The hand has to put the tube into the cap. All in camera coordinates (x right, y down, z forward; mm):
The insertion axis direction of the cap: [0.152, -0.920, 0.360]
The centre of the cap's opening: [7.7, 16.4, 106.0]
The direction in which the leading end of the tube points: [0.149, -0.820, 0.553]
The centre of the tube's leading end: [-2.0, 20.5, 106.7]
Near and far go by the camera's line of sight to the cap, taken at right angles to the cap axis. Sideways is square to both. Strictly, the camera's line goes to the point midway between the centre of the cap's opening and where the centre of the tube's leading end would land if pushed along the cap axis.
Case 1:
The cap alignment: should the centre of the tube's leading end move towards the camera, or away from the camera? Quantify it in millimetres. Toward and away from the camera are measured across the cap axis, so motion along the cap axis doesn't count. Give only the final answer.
towards, 2.2 mm
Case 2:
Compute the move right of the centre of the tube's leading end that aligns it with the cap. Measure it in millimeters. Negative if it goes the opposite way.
9.1
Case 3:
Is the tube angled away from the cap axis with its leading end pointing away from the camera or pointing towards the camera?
away
